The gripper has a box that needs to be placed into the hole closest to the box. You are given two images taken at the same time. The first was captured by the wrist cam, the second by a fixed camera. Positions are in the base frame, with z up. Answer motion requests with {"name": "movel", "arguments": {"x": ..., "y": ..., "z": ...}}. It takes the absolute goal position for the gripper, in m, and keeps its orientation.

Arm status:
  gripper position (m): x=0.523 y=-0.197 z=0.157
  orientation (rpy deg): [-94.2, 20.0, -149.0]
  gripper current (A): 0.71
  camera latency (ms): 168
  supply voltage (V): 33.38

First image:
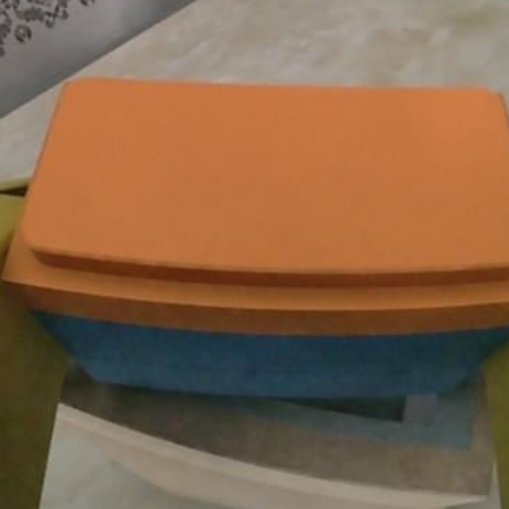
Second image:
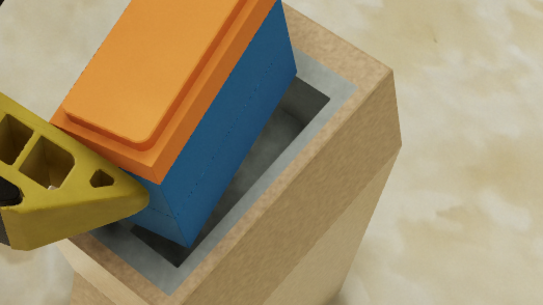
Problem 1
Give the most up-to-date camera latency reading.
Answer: 168 ms
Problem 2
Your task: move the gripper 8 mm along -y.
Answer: {"name": "movel", "arguments": {"x": 0.523, "y": -0.205, "z": 0.157}}
